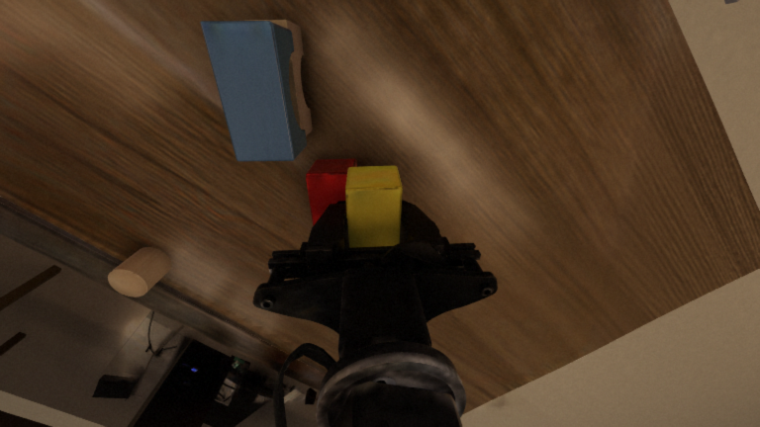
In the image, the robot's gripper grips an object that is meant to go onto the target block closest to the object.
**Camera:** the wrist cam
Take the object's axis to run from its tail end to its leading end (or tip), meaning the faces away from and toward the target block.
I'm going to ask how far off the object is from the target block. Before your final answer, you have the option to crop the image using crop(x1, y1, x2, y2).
crop(250, 80, 490, 320)
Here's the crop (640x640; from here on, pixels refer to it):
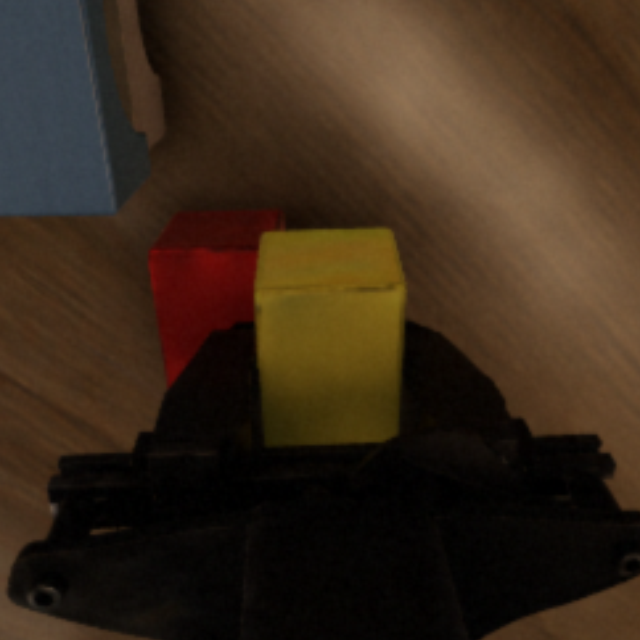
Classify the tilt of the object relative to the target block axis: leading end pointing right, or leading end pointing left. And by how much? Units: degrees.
left, 4.4°
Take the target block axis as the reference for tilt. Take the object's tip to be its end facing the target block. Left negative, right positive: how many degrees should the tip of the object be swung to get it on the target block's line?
4.4°
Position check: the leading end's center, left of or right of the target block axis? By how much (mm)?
right, 25 mm
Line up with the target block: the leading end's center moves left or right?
left
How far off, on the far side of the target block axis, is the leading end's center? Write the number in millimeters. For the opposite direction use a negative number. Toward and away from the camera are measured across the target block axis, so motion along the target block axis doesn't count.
-14
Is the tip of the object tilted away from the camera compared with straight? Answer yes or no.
no
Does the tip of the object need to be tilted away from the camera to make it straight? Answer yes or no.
yes
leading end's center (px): (326, 344)
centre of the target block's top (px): (222, 361)
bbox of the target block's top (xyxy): [143, 245, 289, 460]
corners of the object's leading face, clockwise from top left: (258, 228), (393, 226), (383, 440), (270, 444)
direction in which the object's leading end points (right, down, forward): [-0.07, -0.53, 0.84]
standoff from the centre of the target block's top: 7 mm
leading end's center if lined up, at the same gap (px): (217, 375)
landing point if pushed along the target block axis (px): (327, 331)
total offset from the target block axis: 28 mm
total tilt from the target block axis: 5.6°
